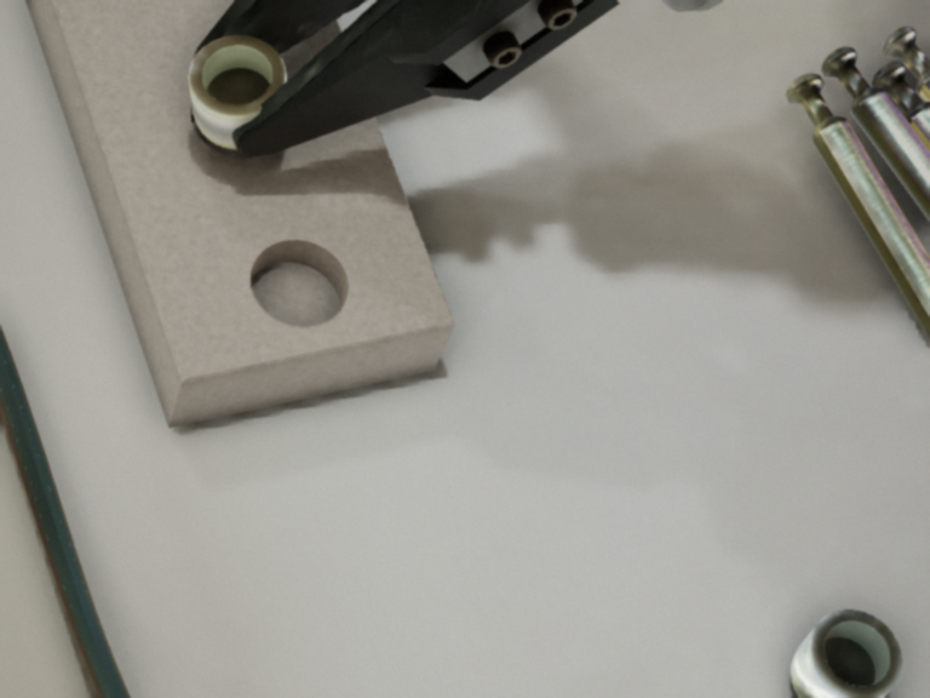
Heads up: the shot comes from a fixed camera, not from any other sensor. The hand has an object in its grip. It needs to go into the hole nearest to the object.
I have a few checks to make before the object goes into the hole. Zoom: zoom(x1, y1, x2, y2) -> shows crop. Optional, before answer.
zoom(120, 40, 340, 260)
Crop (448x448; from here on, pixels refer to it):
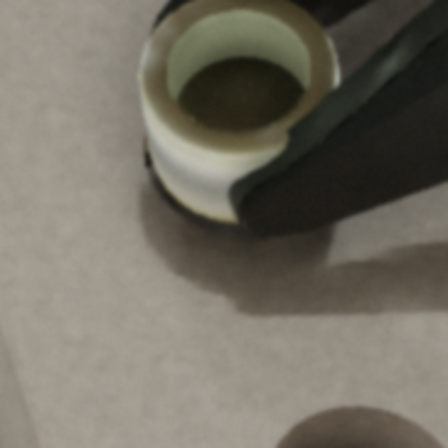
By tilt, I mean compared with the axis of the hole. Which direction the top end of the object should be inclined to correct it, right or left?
It should be inclined to the right.
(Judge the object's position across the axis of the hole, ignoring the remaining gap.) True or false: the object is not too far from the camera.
True
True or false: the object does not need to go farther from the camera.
False
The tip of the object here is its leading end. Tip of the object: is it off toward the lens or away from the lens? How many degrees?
Away from the lens, 4°
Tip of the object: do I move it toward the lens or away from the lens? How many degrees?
Toward the lens, 4°
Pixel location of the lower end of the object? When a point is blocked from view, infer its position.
[246, 152]
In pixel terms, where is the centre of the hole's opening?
[241, 154]
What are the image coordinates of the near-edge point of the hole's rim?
[219, 234]
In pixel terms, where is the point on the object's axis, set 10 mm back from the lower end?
[239, 82]
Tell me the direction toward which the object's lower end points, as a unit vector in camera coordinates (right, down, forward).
[-0.02, 0.45, 0.89]
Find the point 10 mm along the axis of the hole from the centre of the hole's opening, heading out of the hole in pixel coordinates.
[261, 83]
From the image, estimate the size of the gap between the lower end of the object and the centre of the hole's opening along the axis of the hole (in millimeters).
7.1
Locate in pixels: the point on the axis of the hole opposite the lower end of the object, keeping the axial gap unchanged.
[255, 104]
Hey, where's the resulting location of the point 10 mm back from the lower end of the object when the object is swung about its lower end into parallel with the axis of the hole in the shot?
[266, 79]
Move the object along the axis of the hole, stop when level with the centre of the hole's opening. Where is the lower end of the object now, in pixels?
[232, 201]
